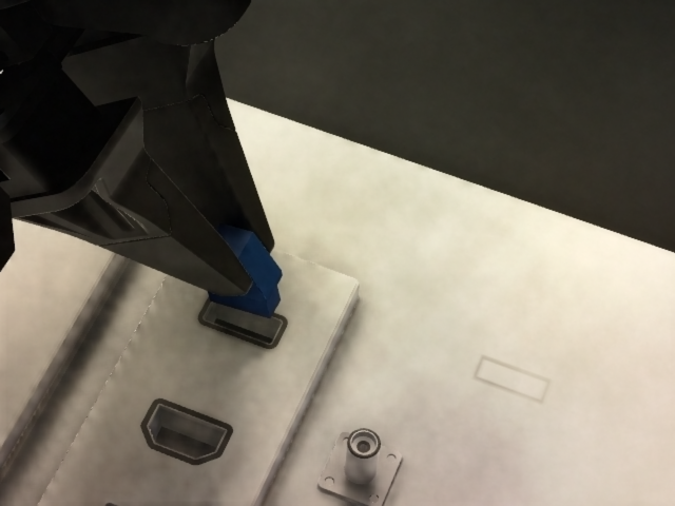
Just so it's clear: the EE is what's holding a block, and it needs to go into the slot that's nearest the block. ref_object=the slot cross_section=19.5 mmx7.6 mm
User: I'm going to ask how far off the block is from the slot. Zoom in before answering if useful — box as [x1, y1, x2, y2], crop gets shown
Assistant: [150, 220, 300, 370]
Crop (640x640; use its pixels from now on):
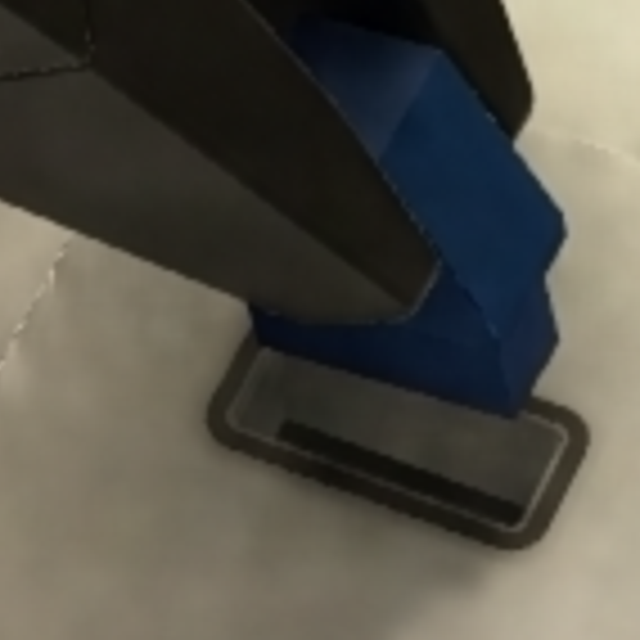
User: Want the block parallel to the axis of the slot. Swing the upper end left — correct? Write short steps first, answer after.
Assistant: Bottom at (408, 342)
20 mm back along its center line: (354, 144)
If it were straight, that would be at (407, 165)
The difference has a component of 53.0 px left
At about 16.67 px/mm, that's 53.0 / 16.67 = 3.2 mm
Its upper end leans asin(3.2 / 20) = 9° that way, so its bottom points right
Final answer: no
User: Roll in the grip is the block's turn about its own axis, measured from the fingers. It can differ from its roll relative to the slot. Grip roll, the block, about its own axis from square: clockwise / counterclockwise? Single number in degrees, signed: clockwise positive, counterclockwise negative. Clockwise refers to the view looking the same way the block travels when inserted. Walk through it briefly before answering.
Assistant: Across its bottom, its midline runs from (281, 305) to (538, 380)
Square in the fingers, that would run from (281, 305) to (538, 380)
So it's rolled about 0°
Final answer: 0
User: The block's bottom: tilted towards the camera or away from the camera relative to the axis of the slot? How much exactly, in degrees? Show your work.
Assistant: Bottom at (408, 342)
20 mm back along its center line: (354, 144)
If it were straight, that would be at (407, 165)
The difference has a component of 24.4 px away from the camera
At about 13.83 px/mm, that's 24.4 / 13.83 = 1.8 mm
Its upper end leans asin(1.8 / 20) = 5° that way, so its bottom points towards the camera
Final answer: 5° towards
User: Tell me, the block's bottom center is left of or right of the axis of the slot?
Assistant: right
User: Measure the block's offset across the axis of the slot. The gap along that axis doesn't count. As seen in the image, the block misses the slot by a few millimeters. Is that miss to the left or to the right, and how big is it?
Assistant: To the right, 0.7 mm
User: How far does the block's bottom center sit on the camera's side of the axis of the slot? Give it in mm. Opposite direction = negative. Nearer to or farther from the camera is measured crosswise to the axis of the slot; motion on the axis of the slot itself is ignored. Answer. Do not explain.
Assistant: -3.0
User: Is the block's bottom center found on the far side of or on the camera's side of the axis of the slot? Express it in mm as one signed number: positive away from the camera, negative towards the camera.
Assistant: 3.0
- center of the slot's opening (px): (397, 427)
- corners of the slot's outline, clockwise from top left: (281, 328), (564, 433), (516, 528), (231, 421)
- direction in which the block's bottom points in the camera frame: [0.12, 0.62, 0.78]
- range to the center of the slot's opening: 42.5 cm
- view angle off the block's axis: 38°
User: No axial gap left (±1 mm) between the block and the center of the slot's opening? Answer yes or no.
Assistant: no
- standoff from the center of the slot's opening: 5.2 mm
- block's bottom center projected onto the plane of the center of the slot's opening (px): (409, 386)
